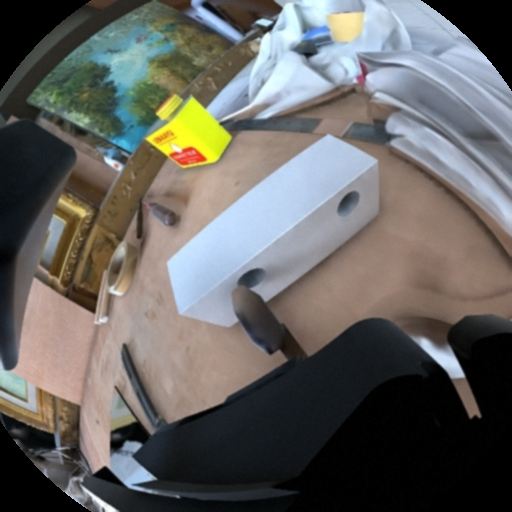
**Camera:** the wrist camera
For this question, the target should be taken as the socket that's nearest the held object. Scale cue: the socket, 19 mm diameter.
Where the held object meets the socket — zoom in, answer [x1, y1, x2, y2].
[190, 230, 340, 380]
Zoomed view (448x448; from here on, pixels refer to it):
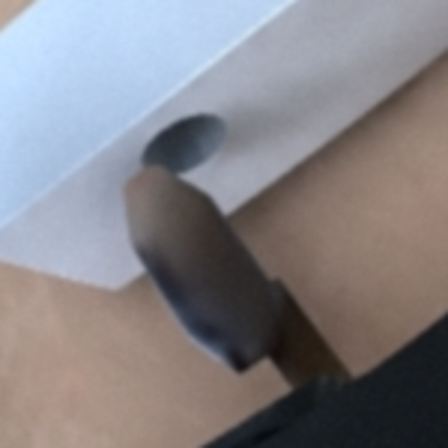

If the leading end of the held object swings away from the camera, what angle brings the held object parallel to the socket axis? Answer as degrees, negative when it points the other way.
11

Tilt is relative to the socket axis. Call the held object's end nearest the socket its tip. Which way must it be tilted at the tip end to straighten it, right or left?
right
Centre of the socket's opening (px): (185, 146)
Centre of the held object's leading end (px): (141, 179)
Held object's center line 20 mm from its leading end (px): (199, 263)
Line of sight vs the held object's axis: 70°
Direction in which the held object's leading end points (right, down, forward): [-0.56, -0.72, 0.42]
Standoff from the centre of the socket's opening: 3.4 mm
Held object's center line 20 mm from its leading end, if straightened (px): (184, 265)
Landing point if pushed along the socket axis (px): (135, 166)
